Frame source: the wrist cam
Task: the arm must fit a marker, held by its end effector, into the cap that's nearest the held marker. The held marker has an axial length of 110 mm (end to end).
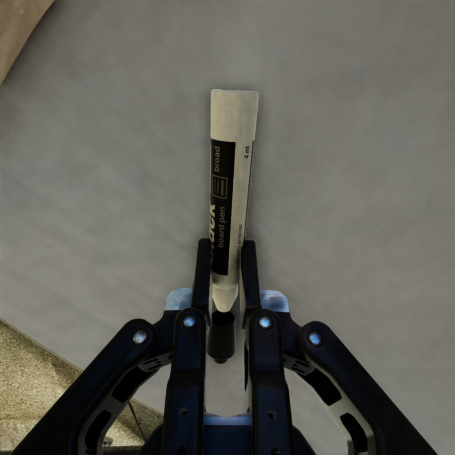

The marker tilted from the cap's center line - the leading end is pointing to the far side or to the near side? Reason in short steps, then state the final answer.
Leading end at (223, 307)
50 mm back along its center line: (227, 228)
If it were straight, that would be at (228, 223)
The difference has a component of 4.2 px to the near side
At about 0.68 px/mm, that's 4.2 / 0.68 = 6.2 mm
Its back end leans asin(6.2 / 50) = 7° that way, so its leading end points to the far side
Answer: far side
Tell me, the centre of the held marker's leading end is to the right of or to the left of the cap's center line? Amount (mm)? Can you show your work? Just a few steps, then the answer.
Leading end at (223, 307), cap at (222, 318)
Gap along the axis ≈ 10.8 mm
Pushed straight in, it lands at (222, 322)
Its miss has a component of 0.5 px right
Scale that way ≈ 1.71 px/mm
Offset = 0.5 / 1.71 = 0.3 mm
Answer: 0.3 mm right
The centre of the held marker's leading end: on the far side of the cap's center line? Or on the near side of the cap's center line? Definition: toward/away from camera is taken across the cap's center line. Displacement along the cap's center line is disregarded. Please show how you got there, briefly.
Leading end at (223, 307), cap at (222, 318)
Gap along the axis ≈ 10.8 mm
Pushed straight in, it lands at (222, 322)
Its miss has a component of 4.7 px to the near side
Scale that way ≈ 1.12 px/mm
Offset = 4.7 / 1.12 = 4.2 mm
Answer: near side
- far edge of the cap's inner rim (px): (222, 310)
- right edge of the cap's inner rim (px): (234, 318)
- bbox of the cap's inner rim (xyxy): [210, 310, 234, 326]
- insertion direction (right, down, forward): [-0.05, 0.94, 0.34]
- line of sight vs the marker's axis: 47°
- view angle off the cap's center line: 52°
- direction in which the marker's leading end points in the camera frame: [-0.05, 0.89, 0.46]
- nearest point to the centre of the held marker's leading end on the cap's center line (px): (223, 302)
